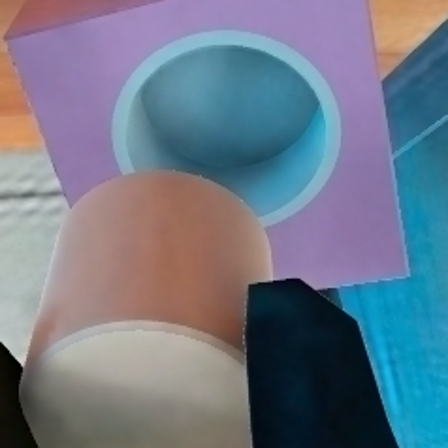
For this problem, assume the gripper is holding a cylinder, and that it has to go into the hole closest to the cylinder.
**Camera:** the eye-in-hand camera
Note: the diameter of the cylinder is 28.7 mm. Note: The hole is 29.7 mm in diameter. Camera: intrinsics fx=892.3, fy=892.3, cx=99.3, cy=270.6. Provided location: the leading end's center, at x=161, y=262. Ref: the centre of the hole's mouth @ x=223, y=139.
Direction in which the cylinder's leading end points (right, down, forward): [0.11, -0.61, 0.79]
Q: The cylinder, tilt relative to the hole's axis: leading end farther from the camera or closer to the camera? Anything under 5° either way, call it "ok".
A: ok
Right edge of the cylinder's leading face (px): x=269, y=274
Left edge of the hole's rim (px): x=125, y=126
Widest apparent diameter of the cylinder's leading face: 216 px
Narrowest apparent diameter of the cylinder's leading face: 172 px
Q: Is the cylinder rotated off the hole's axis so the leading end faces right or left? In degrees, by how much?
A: Left, 3°
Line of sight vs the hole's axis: 29°
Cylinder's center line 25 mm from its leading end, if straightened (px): x=137, y=395
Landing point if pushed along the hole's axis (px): x=178, y=170
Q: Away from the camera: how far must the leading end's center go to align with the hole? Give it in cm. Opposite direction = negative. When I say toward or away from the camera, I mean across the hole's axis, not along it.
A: -0.64
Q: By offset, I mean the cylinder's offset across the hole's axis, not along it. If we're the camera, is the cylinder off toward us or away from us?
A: away from us
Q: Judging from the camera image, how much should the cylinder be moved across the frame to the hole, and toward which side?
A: 6.1 mm toward the right
